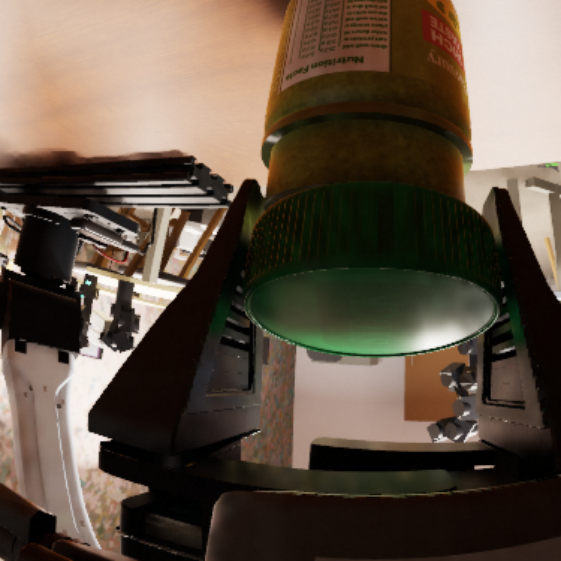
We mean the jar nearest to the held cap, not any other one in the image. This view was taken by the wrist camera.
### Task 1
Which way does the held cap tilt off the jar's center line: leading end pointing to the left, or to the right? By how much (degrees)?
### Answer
left, 0.1°
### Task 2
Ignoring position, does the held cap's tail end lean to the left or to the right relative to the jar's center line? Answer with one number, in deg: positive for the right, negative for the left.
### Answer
+0.1
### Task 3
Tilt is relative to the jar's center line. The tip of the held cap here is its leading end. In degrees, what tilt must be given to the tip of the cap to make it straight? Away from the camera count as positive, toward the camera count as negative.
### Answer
-17.7°
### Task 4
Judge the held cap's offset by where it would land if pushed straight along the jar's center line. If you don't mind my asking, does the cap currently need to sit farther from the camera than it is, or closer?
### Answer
farther
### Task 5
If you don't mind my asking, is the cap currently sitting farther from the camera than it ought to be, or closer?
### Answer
closer
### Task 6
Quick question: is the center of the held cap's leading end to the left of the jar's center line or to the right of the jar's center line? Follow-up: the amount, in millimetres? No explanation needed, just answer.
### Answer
right, 2 mm
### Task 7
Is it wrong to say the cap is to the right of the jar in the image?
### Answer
No
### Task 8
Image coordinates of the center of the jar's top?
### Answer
(365, 220)
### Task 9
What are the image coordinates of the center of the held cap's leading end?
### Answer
(372, 256)
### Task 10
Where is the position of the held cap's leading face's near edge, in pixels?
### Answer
(376, 180)
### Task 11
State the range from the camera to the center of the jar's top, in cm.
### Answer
12.8 cm
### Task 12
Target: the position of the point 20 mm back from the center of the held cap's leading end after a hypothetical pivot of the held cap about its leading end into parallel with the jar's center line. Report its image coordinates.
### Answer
(371, 328)
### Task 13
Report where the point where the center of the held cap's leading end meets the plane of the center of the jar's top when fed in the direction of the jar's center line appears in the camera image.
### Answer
(373, 215)
